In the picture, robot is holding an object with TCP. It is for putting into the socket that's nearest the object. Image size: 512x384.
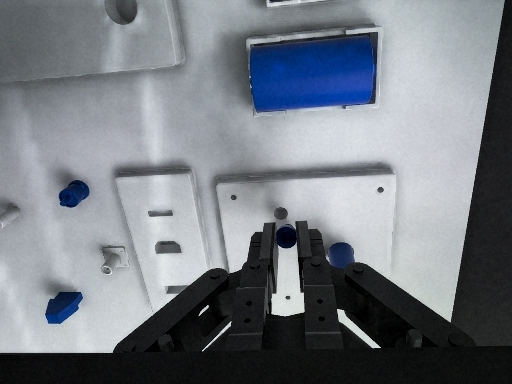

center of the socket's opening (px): [280, 213]
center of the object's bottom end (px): [287, 230]
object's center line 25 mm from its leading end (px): [286, 236]
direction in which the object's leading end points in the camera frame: [0.12, -0.05, 0.99]
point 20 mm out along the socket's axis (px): [279, 230]
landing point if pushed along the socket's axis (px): [288, 225]
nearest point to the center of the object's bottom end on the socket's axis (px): [280, 218]
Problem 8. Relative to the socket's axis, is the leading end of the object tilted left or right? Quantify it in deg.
right, 2°
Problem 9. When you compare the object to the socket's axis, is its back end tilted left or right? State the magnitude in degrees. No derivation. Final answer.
left, 2°
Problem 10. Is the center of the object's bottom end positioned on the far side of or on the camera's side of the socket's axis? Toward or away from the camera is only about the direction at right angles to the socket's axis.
far side
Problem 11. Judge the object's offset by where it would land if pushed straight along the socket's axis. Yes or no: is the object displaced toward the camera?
No
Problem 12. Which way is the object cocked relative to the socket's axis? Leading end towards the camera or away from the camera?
away
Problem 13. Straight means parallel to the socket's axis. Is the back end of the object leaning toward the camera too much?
Yes
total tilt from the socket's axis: 23°
